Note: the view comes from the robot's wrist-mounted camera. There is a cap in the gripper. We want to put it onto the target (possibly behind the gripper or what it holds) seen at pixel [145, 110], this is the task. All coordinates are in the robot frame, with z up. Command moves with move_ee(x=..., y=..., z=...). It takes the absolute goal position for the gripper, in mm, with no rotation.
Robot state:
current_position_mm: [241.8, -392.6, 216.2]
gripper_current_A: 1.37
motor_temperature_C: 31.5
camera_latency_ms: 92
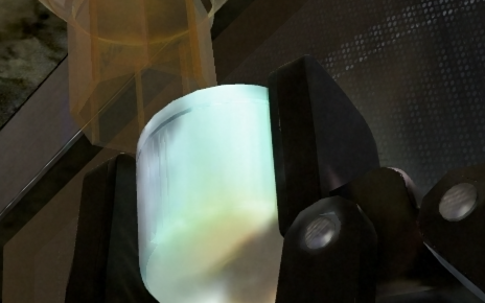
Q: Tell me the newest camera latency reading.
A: 92 ms
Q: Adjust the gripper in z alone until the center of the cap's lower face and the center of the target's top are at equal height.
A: move_ee(x=241.8, y=-392.6, z=204.3)
